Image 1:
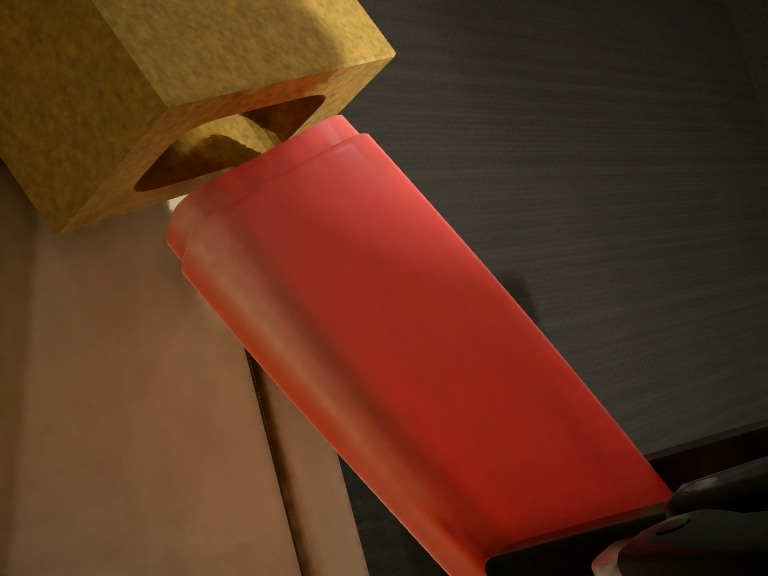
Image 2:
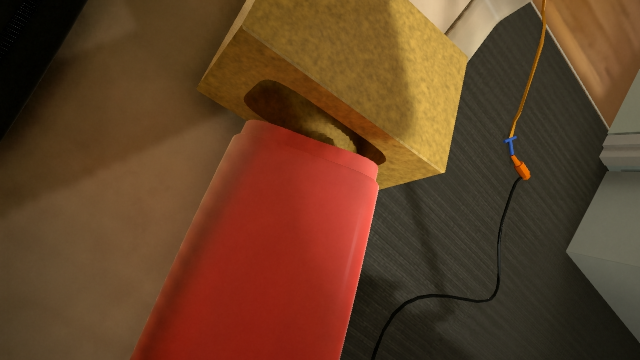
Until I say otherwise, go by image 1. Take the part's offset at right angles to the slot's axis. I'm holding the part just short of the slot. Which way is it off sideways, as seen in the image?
Left.
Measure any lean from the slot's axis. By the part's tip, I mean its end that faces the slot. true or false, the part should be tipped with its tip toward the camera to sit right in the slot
true
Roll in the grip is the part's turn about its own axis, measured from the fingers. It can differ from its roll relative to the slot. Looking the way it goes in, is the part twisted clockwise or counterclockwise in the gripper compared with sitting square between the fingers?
It's twisted counterclockwise in the gripper.
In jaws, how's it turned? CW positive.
-19°
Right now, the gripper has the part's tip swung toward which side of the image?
Left
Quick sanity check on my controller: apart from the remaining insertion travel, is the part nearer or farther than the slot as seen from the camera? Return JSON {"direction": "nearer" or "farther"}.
{"direction": "farther"}
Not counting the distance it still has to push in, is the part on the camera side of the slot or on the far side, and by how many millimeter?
On the far side, 2.1 mm.
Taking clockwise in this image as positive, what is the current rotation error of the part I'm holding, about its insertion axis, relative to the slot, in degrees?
-25°
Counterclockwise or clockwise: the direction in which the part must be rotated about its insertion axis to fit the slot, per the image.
clockwise
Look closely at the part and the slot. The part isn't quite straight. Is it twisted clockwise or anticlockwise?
anticlockwise
